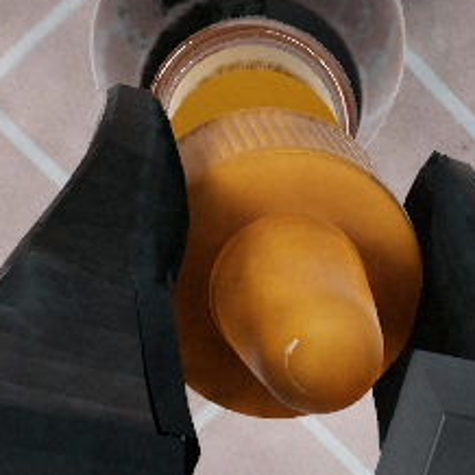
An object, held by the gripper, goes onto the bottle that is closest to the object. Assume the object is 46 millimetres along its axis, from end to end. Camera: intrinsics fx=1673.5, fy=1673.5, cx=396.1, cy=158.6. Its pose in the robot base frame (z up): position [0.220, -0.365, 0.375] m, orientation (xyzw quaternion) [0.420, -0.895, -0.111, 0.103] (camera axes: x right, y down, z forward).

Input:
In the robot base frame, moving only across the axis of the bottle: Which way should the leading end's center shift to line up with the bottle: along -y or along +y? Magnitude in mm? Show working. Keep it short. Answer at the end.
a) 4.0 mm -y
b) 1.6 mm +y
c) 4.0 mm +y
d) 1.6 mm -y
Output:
Move right ≈ -0.7 mm, along [-0.62, -0.79, 0.00]
Move to the far side ≈ 1.7 mm, along [-0.79, 0.62, 0.00]
y: -0.7 × -0.79 + 1.7 × 0.62 = 1.6 mm
=> b

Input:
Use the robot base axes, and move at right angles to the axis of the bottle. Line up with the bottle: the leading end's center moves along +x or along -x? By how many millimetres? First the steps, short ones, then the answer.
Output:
Move right ≈ -0.7 mm, along [-0.62, -0.79, 0.00]
Move to the far side ≈ 1.7 mm, along [-0.79, 0.62, 0.00]
x: -0.7 × -0.62 + 1.7 × -0.79 = -0.9 mm
=> -x, 0.9 mm

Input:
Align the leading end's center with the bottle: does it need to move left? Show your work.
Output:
Leading end at (262, 241), bottle at (253, 158)
Gap along the axis ≈ 39.5 mm
Pushed straight on, it lands at (257, 146)
Its miss has a component of 5.3 px right
Scale that way ≈ 7.24 px/mm
Offset = 5.3 / 7.24 = 0.7 mm
=> yes

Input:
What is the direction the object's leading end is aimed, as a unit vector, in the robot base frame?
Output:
[0.01, 0.14, -0.99]

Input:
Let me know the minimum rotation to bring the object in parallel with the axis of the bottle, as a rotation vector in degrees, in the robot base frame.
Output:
[-8, 0, 0]

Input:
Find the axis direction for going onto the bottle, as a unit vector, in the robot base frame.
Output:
[0.00, 0.00, -1.00]

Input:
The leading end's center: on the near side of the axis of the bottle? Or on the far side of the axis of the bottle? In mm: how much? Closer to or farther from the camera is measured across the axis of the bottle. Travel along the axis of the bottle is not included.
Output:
near side, 1.7 mm

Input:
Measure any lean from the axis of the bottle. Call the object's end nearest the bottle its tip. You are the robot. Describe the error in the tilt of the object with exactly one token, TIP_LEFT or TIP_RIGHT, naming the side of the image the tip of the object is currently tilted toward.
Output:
TIP_LEFT

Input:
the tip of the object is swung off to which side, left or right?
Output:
left

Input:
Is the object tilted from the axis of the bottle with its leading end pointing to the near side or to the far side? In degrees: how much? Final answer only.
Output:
far side, 4°

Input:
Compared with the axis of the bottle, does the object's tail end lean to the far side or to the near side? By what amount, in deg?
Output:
near side, 4°
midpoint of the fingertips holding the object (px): (277, 185)
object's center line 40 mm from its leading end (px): (316, 348)
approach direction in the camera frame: [-0.09, -0.28, 0.95]
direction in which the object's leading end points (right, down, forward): [-0.20, -0.20, 0.96]
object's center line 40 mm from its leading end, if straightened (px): (269, 383)
